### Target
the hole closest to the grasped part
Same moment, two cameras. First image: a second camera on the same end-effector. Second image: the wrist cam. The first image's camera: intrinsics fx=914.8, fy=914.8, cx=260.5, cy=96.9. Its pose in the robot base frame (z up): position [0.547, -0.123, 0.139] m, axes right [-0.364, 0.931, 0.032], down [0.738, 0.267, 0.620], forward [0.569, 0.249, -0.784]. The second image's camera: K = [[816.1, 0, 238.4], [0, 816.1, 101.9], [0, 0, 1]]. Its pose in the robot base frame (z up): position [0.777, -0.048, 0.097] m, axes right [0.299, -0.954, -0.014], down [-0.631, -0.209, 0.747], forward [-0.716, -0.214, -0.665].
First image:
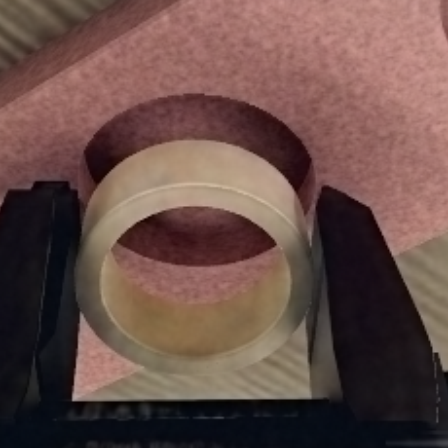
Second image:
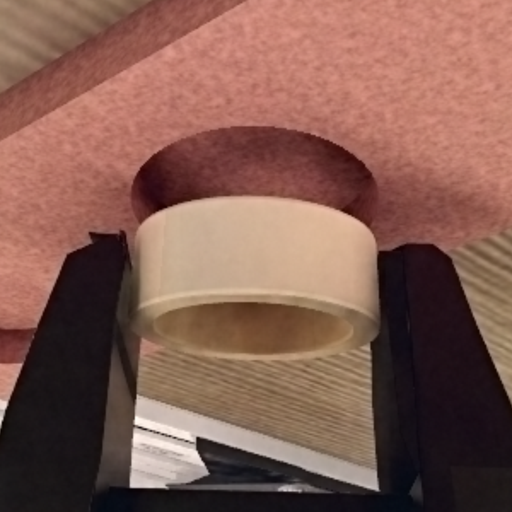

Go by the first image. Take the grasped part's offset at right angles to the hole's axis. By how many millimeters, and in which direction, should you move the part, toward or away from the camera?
3 mm toward the camera
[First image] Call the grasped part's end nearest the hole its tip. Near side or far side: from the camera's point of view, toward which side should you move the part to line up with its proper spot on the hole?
Near side
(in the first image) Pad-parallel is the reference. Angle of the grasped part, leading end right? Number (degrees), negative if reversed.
0
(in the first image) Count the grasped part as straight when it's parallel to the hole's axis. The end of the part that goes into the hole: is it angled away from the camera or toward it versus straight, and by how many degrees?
Away from the camera, 11°
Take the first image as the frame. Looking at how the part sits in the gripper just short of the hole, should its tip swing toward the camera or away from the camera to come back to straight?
Its tip should swing 11° toward the camera.
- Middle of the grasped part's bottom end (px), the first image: [195, 234]
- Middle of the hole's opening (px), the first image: [197, 187]
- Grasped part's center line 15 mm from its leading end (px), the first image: [195, 286]
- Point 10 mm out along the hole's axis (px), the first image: [196, 226]
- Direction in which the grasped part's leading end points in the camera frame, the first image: [-0.06, -0.45, 0.89]
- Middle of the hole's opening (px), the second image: [254, 205]
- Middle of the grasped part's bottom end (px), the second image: [255, 242]
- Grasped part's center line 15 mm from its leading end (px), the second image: [253, 331]
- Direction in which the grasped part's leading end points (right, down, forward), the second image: [0.03, -0.86, 0.50]
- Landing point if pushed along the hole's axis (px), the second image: [255, 196]
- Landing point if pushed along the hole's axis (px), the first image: [196, 198]
